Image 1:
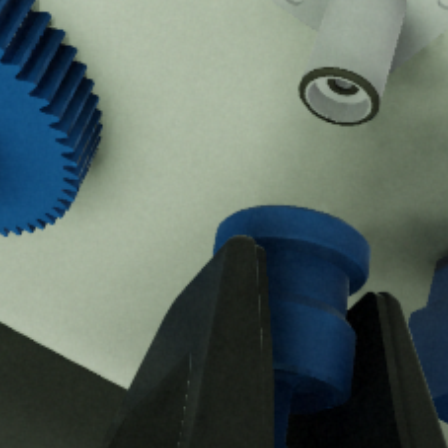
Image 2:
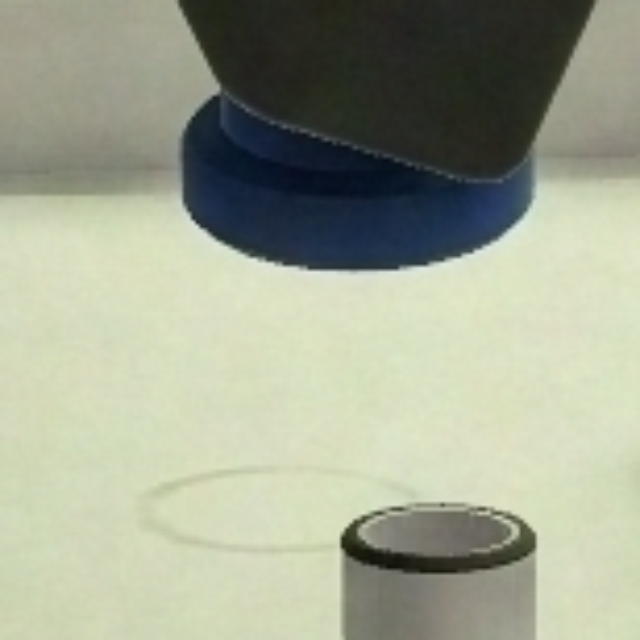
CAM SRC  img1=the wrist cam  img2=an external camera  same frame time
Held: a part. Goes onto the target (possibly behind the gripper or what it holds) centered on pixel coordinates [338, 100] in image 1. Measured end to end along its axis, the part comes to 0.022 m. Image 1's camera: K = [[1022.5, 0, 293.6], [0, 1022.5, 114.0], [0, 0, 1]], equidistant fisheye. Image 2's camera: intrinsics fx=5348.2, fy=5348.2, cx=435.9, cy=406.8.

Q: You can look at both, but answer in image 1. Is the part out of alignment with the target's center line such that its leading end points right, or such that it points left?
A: left

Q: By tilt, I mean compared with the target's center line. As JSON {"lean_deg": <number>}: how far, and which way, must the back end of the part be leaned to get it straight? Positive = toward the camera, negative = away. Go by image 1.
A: {"lean_deg": 5}

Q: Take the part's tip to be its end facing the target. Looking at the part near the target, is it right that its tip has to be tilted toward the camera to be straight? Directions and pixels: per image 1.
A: No

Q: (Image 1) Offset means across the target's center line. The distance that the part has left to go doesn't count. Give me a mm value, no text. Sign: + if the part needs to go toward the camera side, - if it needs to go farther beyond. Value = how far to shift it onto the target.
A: 3.8

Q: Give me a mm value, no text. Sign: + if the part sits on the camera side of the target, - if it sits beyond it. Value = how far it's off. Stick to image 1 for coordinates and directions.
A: -3.8

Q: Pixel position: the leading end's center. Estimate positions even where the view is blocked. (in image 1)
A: [294, 239]

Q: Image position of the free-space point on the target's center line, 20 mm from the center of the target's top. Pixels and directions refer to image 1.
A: [285, 266]

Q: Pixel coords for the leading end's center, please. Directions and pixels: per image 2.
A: [358, 203]

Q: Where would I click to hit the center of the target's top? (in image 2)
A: [438, 530]

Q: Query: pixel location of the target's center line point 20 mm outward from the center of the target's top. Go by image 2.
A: [437, 71]

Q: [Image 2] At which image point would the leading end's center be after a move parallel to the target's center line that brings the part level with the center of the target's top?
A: [361, 544]

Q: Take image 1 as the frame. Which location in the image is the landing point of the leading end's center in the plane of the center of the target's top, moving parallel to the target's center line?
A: [331, 122]

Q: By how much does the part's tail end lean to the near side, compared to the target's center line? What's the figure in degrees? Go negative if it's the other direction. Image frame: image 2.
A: 10

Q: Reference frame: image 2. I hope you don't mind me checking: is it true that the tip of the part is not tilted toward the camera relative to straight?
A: Yes

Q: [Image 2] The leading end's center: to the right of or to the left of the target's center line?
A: left

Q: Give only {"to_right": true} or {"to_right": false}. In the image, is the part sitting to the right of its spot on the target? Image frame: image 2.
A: {"to_right": false}
